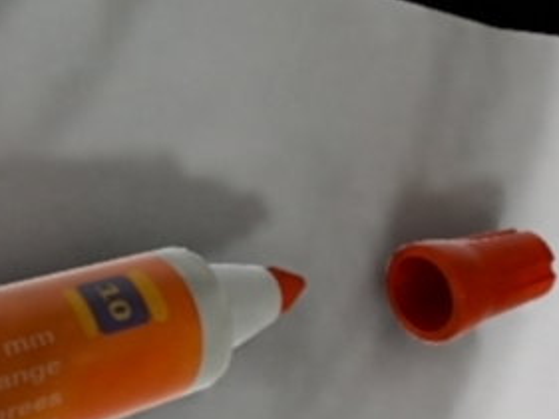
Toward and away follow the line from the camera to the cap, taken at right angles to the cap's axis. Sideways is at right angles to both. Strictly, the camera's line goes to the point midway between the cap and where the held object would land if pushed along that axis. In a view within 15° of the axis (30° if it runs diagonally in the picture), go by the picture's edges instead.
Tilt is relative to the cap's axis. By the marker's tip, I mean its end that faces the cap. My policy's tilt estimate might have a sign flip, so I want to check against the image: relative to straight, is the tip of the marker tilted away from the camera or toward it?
The tip is tilted away from the camera.

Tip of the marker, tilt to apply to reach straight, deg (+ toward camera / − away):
4°

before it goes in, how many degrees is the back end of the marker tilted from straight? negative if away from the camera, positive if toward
+4°

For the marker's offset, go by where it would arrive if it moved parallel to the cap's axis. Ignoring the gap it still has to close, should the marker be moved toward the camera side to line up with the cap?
No

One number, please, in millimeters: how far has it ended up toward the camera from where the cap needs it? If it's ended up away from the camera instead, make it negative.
+5 mm

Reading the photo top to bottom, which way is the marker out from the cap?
Toward the top

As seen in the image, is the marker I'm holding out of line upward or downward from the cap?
upward

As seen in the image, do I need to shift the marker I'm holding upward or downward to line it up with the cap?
downward
